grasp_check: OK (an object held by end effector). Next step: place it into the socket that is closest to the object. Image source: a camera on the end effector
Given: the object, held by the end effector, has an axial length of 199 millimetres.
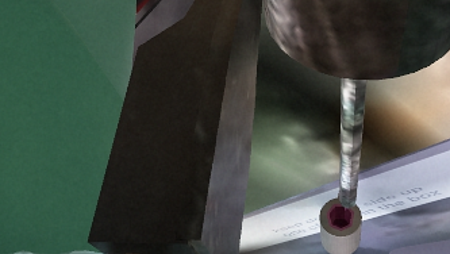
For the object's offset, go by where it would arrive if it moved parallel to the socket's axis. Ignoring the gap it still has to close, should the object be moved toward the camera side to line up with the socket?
Yes
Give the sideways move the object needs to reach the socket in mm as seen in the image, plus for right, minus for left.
-3 mm
